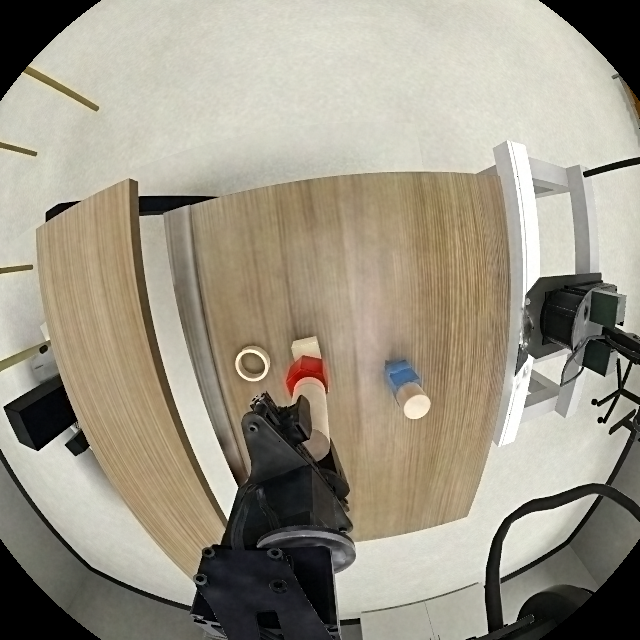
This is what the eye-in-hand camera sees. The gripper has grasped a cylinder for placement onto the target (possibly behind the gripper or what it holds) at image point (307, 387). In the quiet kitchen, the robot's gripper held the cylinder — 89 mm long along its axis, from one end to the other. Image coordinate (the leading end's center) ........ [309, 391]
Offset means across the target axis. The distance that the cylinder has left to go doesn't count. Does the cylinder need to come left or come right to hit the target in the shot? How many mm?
Left, 3 mm
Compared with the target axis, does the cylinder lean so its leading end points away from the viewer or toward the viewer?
away
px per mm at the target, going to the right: 1.0
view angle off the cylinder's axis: 24 degrees
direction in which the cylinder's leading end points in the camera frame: [-0.01, -0.15, 0.99]
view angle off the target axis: 27 degrees
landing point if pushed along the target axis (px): [309, 387]
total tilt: 4 degrees
